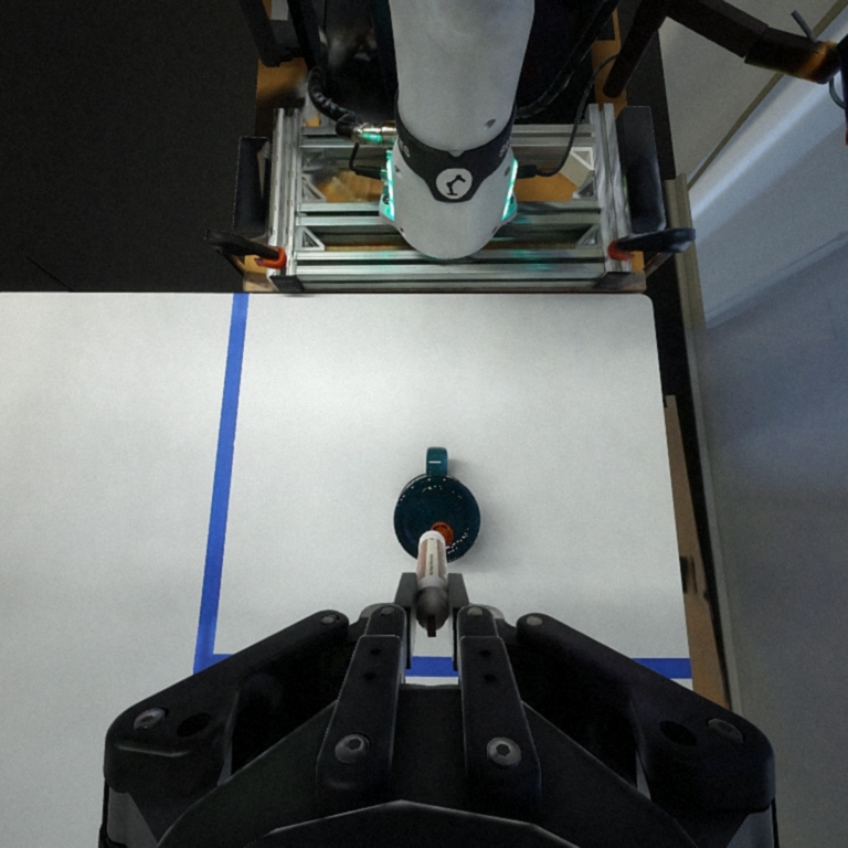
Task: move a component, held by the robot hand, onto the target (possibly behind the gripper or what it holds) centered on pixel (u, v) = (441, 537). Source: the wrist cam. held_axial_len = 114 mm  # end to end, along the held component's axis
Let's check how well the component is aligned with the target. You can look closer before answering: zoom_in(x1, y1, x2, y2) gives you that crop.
zoom_in(370, 480, 490, 600)
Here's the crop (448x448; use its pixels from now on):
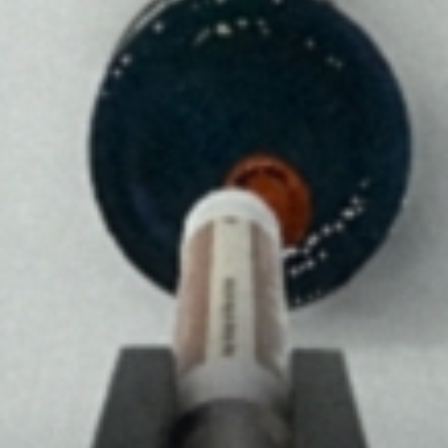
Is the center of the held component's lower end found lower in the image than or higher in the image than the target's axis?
lower
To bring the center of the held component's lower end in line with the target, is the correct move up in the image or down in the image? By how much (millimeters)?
up, 2.3 mm
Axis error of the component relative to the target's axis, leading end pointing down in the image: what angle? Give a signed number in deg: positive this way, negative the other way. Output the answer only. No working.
-5
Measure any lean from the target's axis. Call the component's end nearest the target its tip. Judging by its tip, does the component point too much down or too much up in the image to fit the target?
up
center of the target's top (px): x=266, y=214
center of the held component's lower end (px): x=231, y=237
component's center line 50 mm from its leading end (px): x=231, y=336
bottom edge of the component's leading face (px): x=232, y=287
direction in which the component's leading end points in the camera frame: [0.03, 0.07, 1.00]
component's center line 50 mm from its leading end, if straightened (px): x=239, y=307
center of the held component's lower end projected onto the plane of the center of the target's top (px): x=230, y=227
